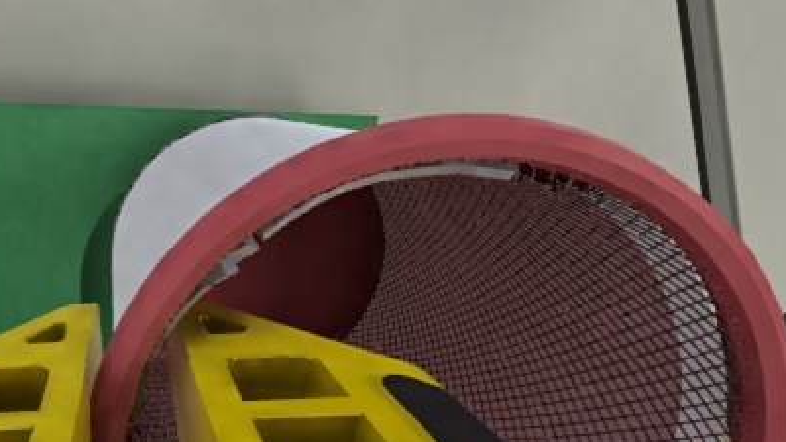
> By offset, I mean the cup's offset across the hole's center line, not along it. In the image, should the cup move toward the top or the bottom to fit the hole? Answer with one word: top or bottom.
bottom
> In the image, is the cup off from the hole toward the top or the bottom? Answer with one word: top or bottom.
top
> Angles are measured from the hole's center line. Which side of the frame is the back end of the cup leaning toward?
Left
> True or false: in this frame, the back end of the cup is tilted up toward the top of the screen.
False
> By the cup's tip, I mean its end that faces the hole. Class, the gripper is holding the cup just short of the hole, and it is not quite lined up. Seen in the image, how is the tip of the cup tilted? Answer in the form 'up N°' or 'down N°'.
up 2.6°
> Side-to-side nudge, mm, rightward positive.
-2 mm
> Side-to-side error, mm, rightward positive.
2 mm
